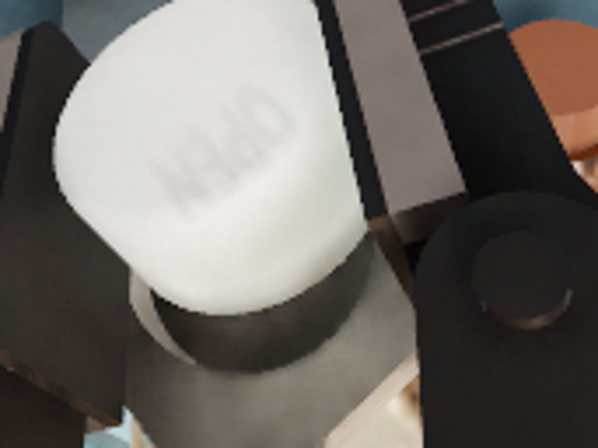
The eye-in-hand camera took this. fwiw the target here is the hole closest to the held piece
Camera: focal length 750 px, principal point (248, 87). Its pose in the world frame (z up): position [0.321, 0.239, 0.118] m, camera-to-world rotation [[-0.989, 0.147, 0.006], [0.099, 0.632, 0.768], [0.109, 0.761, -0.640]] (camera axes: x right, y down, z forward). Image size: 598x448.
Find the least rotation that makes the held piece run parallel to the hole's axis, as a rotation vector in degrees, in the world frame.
[-18, -5, -8]
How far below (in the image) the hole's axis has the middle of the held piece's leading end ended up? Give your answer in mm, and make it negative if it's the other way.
-2.9
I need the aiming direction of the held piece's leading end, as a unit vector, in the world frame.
[-0.29, 0.95, 0.10]
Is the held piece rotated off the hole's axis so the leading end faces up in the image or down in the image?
down
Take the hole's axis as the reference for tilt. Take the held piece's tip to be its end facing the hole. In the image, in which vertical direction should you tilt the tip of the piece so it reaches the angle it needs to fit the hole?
Up
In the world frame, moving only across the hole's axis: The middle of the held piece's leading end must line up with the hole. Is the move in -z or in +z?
+z
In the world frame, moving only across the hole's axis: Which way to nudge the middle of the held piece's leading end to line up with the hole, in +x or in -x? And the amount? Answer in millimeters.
3.9 mm +x
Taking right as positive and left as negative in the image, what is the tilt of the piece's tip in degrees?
11°
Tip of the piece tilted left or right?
Right
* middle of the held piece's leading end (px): (252, 183)
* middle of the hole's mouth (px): (243, 235)
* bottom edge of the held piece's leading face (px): (233, 315)
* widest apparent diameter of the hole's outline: 263 px
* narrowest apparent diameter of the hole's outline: 247 px
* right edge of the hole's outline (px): (374, 228)
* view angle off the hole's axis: 20 degrees
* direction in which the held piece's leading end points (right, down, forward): [0.40, 0.64, 0.66]
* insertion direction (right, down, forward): [0.22, 0.42, 0.88]
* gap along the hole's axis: 10.9 mm
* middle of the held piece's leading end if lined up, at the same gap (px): (220, 211)
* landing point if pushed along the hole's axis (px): (271, 210)
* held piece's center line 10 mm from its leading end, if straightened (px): (229, 151)
